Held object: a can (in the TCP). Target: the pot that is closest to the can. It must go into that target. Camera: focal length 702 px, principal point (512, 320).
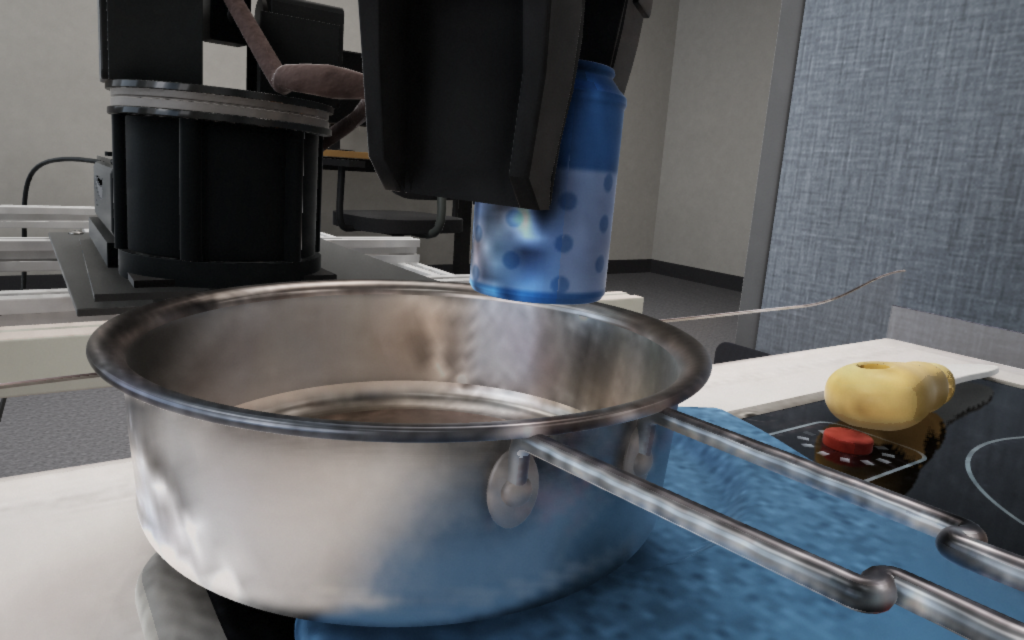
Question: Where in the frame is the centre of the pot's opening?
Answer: (415, 326)
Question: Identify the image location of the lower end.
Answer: (536, 292)
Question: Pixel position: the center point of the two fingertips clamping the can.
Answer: (507, 216)
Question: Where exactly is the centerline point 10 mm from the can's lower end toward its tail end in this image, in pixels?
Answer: (541, 229)
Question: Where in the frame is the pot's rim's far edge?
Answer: (433, 283)
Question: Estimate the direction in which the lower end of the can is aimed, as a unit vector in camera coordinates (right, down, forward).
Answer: [-0.08, 0.98, 0.20]
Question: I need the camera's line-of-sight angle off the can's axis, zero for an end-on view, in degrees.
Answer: 81
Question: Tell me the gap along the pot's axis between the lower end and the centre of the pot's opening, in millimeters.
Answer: 8.7
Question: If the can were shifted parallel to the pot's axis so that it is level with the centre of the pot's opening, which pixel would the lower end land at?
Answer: (532, 345)
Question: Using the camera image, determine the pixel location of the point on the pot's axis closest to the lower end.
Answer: (417, 276)
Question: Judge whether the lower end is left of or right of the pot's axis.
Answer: right
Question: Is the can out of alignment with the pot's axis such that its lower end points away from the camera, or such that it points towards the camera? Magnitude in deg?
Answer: 1° towards
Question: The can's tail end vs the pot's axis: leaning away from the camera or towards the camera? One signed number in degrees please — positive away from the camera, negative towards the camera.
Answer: +1
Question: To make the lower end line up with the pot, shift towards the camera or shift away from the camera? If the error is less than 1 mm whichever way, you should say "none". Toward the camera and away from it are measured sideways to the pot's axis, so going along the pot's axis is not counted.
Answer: away
